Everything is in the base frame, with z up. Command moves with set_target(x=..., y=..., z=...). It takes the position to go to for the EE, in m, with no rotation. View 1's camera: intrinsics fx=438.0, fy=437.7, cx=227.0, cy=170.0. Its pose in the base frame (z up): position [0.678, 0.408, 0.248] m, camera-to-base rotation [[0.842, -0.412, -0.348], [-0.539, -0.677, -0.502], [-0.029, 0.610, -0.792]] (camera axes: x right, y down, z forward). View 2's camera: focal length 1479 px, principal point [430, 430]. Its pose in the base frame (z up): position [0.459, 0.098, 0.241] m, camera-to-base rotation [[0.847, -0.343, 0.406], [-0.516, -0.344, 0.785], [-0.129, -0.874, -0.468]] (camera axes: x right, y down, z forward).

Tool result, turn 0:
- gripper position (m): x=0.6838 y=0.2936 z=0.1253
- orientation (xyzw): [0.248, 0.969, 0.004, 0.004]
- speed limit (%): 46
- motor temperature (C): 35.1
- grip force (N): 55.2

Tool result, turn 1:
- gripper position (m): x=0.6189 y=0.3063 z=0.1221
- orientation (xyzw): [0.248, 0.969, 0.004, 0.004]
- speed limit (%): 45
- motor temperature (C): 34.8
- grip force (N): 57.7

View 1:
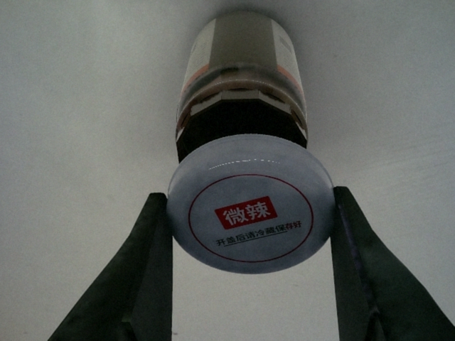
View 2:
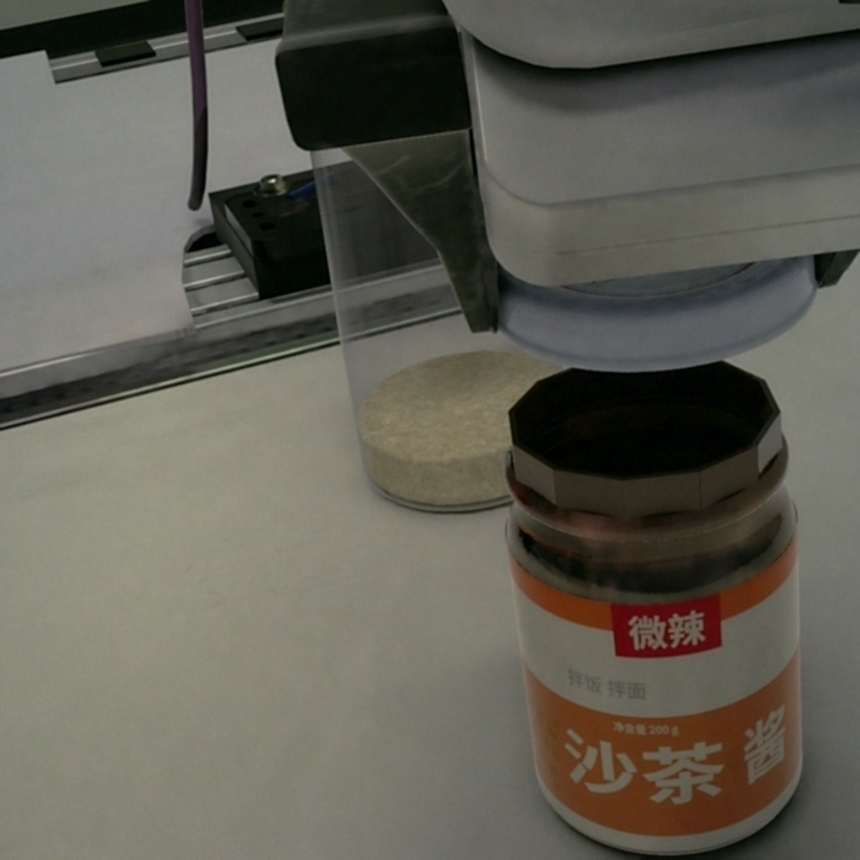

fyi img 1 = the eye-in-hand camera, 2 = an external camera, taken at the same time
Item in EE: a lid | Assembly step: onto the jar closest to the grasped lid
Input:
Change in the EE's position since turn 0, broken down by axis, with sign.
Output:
x=-0.0649 y=0.0127 z=-0.0032
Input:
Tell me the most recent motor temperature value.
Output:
34.8 C
